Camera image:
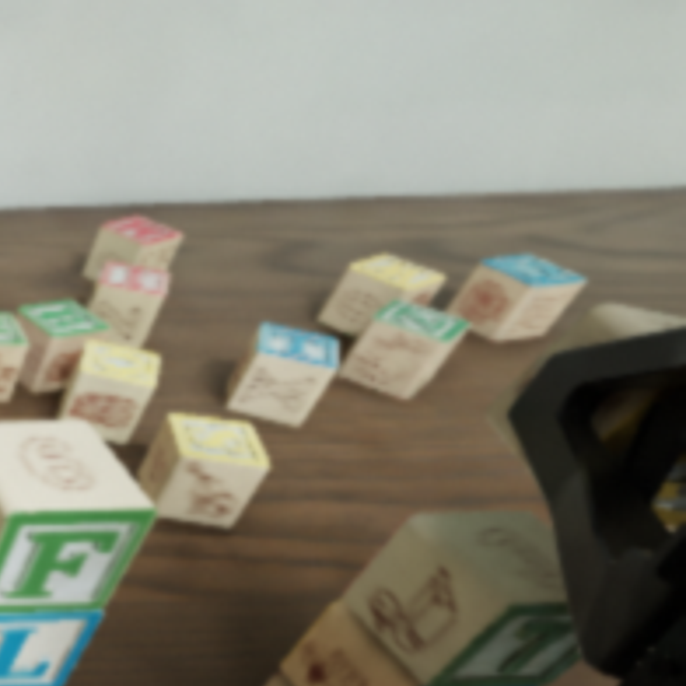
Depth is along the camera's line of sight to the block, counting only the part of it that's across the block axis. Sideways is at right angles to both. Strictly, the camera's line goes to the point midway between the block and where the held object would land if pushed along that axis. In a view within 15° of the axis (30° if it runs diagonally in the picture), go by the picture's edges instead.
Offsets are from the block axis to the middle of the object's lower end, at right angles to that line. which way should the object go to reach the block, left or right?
right
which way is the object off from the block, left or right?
left
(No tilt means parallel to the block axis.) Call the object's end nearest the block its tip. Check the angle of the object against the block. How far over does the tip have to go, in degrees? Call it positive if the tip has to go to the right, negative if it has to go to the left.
+6°
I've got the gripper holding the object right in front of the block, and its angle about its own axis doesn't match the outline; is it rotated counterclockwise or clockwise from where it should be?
It's rotated 20° clockwise from where it should be.
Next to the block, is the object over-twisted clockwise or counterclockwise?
clockwise
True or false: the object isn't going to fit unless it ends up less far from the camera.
True
